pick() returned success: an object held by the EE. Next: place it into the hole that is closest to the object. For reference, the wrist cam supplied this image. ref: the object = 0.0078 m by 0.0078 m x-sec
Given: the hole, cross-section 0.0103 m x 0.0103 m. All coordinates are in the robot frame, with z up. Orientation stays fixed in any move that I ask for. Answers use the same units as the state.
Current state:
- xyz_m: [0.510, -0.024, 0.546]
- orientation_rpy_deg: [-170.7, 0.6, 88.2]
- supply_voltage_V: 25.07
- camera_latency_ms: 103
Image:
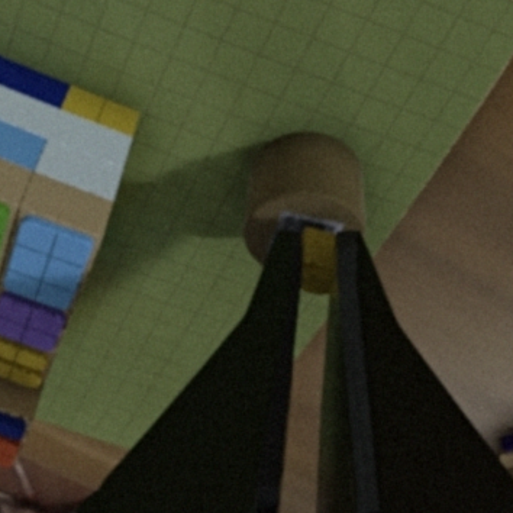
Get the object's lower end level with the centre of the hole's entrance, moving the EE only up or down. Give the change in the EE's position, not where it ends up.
[0.000, 0.000, -0.002]
